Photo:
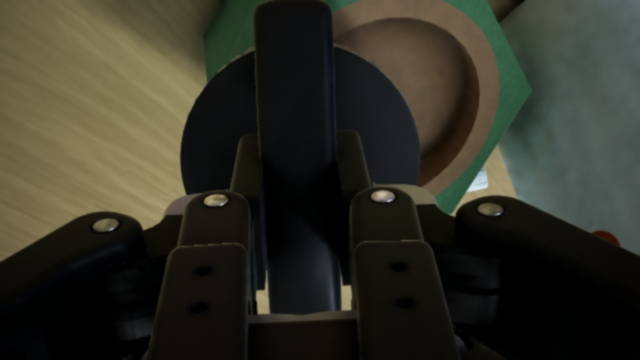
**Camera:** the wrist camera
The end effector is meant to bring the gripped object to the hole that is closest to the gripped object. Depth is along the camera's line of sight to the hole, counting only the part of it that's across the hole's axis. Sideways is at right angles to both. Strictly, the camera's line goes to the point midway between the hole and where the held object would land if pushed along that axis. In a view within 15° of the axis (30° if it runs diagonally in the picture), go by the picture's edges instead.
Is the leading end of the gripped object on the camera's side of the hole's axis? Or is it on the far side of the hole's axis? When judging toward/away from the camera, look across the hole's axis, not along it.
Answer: Camera's side
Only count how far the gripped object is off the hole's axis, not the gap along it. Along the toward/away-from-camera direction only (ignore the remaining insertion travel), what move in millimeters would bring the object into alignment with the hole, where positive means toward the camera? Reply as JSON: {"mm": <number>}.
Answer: {"mm": -16.5}
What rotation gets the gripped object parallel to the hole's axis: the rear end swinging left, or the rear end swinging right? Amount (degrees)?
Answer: 3 degrees right
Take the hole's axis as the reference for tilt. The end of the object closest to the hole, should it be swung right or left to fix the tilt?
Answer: It should be swung left.
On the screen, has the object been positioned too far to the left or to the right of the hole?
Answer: It has been positioned too far to the left.
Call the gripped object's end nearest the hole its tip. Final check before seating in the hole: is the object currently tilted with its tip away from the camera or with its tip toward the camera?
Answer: It is tilted with its tip 21° away from the camera.
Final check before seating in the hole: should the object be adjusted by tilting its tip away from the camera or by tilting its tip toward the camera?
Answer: It should be adjusted by tilting its tip 21° toward the camera.
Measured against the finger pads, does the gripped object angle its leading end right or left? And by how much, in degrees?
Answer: 0 degrees
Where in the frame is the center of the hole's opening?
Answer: x=383, y=117
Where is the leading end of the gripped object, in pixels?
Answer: x=300, y=146
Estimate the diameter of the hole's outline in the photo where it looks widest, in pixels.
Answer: 209
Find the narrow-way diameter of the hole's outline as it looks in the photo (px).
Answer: 171
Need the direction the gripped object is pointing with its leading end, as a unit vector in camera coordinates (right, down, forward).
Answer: [-0.03, -0.28, 0.96]
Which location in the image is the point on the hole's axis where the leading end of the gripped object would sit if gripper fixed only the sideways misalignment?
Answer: x=398, y=138
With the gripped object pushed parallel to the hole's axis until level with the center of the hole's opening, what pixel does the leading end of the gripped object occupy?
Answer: x=290, y=124
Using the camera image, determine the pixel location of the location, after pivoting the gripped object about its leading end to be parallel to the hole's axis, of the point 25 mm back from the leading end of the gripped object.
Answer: x=321, y=190
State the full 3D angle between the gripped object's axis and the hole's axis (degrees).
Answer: 22
